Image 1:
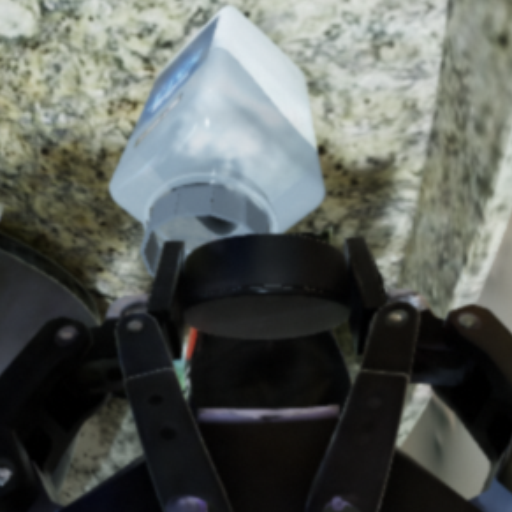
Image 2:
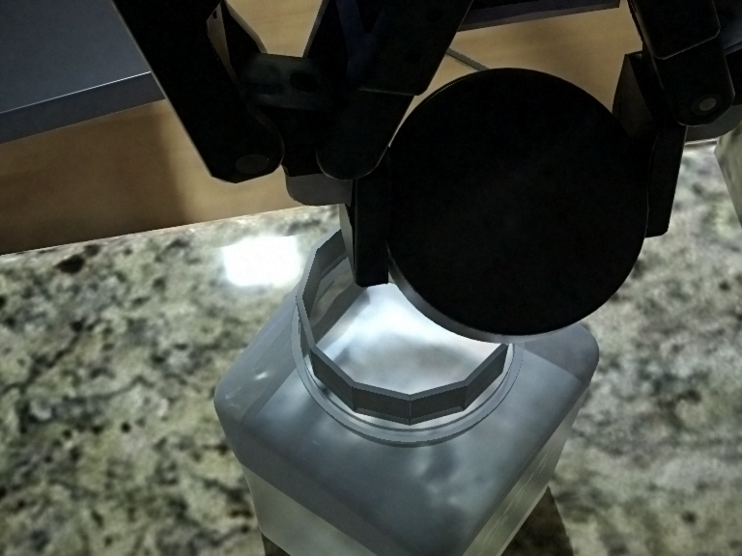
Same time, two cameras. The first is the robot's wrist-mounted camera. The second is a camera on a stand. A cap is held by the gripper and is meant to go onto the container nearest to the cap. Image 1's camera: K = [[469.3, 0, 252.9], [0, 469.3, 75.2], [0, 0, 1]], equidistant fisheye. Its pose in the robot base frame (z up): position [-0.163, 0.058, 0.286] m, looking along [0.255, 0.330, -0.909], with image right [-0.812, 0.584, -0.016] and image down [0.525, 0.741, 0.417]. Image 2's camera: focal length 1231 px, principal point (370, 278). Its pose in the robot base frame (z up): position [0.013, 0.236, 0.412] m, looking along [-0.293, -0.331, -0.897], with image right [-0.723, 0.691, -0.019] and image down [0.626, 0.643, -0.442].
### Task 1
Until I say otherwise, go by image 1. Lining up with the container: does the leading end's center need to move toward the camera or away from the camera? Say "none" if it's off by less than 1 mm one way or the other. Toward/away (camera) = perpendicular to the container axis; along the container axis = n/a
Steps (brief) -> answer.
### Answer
Image 1: leading end at (265, 268), container at (205, 260)
Image 2: leading end at (501, 216), container at (408, 295)
Let g be the gap along the axis, d the offset away from image 1's camera, and s the offset to the right in image 1
s ≈ 21.3 mm
In image 1 it looks 0.1 mm out along the axis: 0.74 g + 0.67 d - 0.05 s = 0.1
In image 2 it looks 17.6 mm out along the axis: 0.43 g - 0.9 d + 0.09 s = 17.6
Solving: g = 12.1 mm, d = -11.6 mm
So: away
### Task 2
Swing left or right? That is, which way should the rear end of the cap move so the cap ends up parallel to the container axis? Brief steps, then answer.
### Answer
Leading end at (265, 268)
10 mm back along its center line: (266, 295)
If it were straight, that would be at (265, 290)
The difference has a component of 1.3 px right
At about 3.07 px/mm, that's 1.3 / 3.07 = 0.4 mm
Its rear end leans asin(0.4 / 10) = 2° that way, so its leading end points left
So: left
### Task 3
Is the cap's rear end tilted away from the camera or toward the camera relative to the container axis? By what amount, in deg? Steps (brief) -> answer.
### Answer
If it were straight, the cap would be seen about 48° from end-on
It's seen about 68° from end-on
Its rear end leans 68 - 48 = 20° away from the camera, so its leading end points toward the camera
So: away, 20 deg
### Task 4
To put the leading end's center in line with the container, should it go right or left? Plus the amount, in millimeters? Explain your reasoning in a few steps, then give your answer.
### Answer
Leading end at (265, 268), container at (205, 260)
Gap along the axis ≈ 12.2 mm
Pushed straight on, it lands at (265, 243)
Its miss has a component of 58.4 px right
Scale that way ≈ 2.75 px/mm
Offset = 58.4 / 2.75 = 21.2 mm
So: left, 21.2 mm
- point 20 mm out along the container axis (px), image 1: (200, 302)
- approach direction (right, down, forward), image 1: [0.02, -0.42, 0.91]
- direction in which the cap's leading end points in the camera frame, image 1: [0.00, -0.70, 0.72]
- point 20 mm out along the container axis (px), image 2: (408, 254)
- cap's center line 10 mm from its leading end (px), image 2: (509, 208)
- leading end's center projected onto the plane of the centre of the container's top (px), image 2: (497, 242)
